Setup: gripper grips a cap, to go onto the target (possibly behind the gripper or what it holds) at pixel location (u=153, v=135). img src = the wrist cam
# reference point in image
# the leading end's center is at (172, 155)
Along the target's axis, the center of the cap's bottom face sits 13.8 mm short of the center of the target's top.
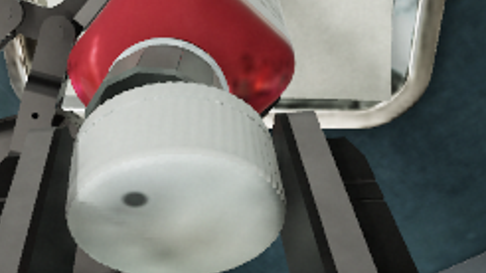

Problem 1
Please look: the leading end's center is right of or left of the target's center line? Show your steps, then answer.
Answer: Leading end at (172, 155), target at (153, 135)
Gap along the axis ≈ 13.8 mm
Pushed straight on, it lands at (179, 125)
Its miss has a component of 22.5 px right
Scale that way ≈ 4.24 px/mm
Offset = 22.5 / 4.24 = 5.3 mm
Answer: right
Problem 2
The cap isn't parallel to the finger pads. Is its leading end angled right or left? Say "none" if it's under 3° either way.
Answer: none
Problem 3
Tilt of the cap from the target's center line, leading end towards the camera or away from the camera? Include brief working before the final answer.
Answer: Leading end at (172, 155)
10 mm back along its center line: (174, 194)
If it were straight, that would be at (165, 182)
The difference has a component of 10.4 px away from the camera
At about 4.25 px/mm, that's 10.4 / 4.25 = 2.4 mm
Its tail end leans asin(2.4 / 10) = 14° that way, so its leading end points towards the camera
Answer: towards
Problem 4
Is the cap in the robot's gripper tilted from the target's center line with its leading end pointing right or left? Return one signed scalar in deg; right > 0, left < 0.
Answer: -13
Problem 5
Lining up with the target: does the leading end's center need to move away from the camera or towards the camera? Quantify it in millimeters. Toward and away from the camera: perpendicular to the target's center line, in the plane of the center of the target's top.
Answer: 4.6 mm away
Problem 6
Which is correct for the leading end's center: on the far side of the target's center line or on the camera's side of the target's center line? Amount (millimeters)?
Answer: 4.6 mm to the camera's side
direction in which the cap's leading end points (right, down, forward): [0.00, -0.70, 0.72]
